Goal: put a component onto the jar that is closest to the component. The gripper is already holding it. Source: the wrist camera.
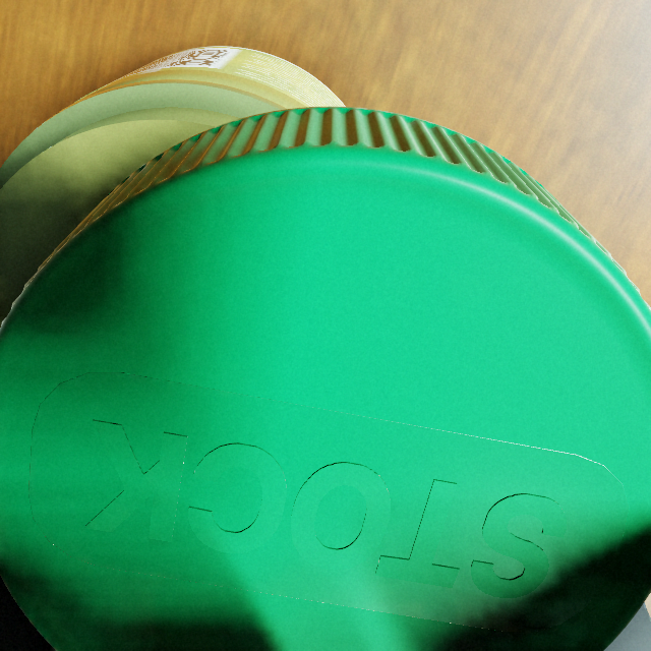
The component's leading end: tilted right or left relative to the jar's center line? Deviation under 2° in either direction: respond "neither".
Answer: neither
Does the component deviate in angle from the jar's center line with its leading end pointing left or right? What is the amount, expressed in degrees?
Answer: Right, 1°
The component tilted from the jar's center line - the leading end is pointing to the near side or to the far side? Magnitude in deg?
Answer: Far side, 1°
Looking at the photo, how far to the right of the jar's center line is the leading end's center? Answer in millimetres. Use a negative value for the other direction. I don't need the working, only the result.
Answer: 21
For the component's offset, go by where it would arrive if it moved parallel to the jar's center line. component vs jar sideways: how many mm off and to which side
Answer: 21 mm, right
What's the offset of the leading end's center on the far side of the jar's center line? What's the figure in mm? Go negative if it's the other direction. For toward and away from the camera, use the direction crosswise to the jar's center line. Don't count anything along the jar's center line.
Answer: -5
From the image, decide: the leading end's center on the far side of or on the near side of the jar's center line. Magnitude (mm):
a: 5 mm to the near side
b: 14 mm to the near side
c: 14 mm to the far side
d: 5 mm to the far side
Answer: a
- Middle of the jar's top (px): (177, 335)
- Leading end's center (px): (329, 406)
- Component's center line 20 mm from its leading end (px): (329, 514)
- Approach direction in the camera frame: [0.00, -0.42, 0.91]
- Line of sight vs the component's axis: 29°
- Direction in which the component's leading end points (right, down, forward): [0.00, -0.39, 0.92]
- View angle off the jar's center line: 28°
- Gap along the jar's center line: 21 mm
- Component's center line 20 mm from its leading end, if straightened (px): (331, 519)
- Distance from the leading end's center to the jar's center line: 21 mm
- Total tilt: 2°
